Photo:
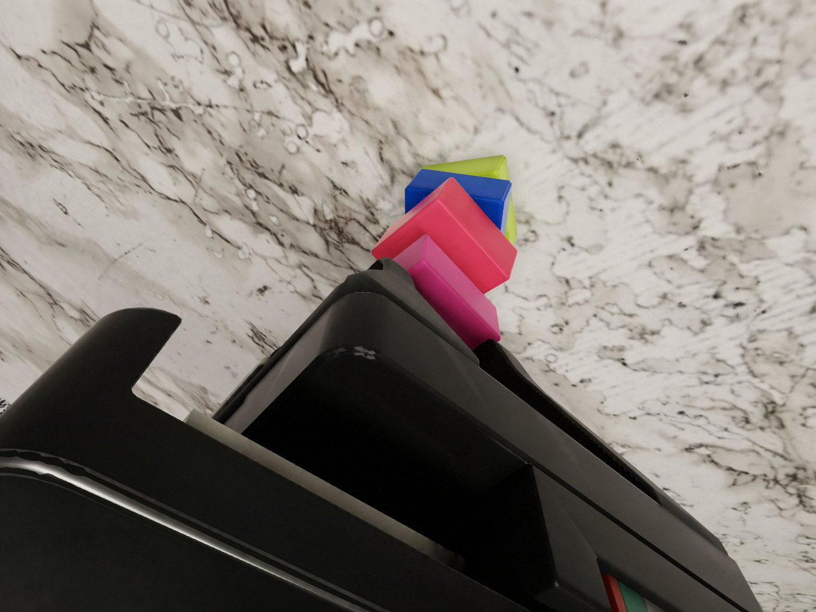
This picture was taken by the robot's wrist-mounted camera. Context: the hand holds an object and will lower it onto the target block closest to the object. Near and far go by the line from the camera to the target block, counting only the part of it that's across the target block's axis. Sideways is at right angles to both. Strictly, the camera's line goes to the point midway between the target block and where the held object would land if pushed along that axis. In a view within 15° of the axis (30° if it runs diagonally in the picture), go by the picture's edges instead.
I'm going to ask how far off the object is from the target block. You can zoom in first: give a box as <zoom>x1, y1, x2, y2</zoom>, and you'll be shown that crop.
<zoom>260, 130, 540, 410</zoom>
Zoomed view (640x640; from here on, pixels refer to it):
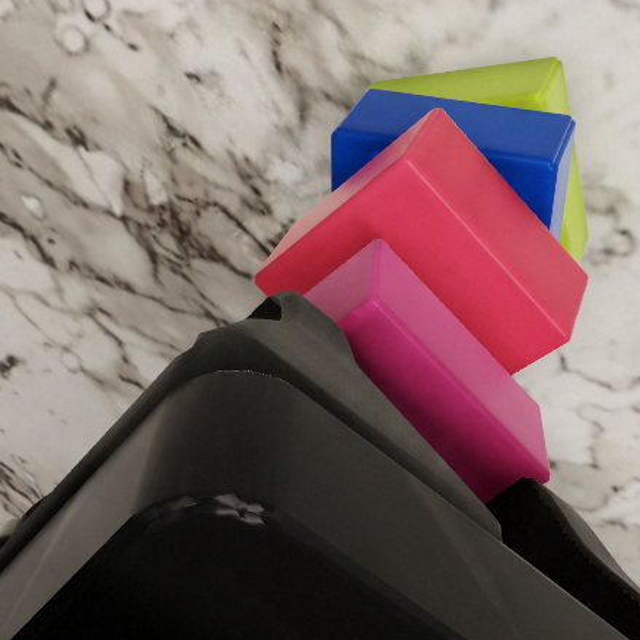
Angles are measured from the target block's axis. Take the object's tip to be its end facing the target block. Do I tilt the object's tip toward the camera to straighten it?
Yes.
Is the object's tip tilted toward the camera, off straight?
No.
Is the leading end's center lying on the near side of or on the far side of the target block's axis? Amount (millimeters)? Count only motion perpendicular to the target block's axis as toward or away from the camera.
4.9 mm to the far side
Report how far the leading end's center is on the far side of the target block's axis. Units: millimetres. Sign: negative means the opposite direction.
4.9
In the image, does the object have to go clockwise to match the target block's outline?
No.
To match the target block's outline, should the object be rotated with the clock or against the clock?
against
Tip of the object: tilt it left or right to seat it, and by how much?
Right by 13°
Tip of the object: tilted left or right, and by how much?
Left by 13°
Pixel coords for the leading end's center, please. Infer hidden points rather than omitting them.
(365, 394)
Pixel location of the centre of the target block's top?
(405, 310)
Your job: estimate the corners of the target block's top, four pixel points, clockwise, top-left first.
(246, 281), (406, 152), (575, 342), (404, 442)
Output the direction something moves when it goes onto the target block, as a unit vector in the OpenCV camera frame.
[0.32, -0.58, 0.75]
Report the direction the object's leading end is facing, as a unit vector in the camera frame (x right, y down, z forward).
[0.06, -0.55, 0.83]
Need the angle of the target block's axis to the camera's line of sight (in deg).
36
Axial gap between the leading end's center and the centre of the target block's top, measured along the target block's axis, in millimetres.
12.1 mm
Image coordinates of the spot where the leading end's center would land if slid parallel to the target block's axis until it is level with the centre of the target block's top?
(394, 340)
